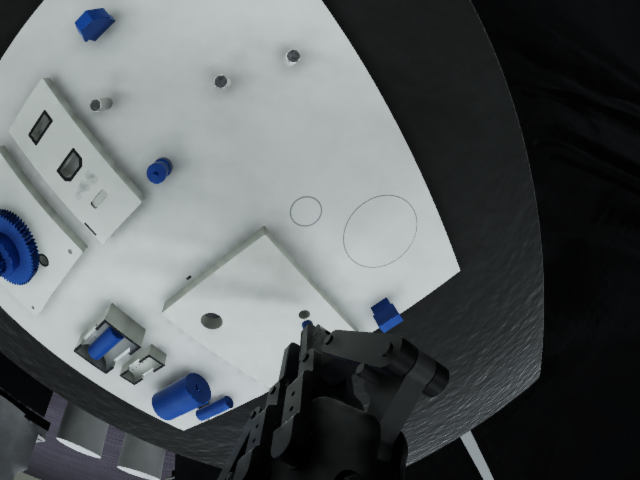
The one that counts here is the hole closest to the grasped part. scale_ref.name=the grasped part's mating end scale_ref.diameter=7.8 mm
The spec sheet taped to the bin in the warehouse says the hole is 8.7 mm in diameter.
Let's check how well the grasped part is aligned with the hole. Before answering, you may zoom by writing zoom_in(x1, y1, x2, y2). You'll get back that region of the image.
zoom_in(270, 260, 370, 360)
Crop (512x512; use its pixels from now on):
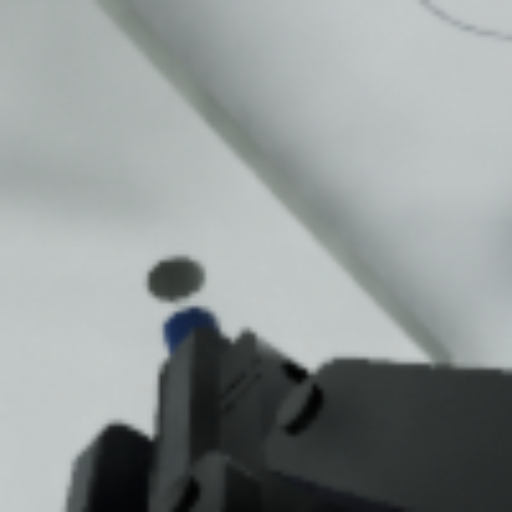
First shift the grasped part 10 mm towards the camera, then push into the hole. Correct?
No. That move goes the wrong way. Move the grasped part 10 mm away from the camera. Then guide it straight in.
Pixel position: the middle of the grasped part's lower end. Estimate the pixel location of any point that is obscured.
[189, 325]
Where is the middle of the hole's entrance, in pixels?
[176, 280]
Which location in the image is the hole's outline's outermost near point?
[170, 259]
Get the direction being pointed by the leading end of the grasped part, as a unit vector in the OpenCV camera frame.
[-0.23, -0.47, 0.85]
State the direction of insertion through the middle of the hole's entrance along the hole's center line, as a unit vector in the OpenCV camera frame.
[-0.22, -0.46, 0.86]
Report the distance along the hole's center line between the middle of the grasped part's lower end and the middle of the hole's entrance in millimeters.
20 mm
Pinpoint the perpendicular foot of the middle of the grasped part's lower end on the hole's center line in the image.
[201, 372]
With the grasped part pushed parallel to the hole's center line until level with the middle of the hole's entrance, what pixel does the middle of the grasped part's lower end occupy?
[164, 233]
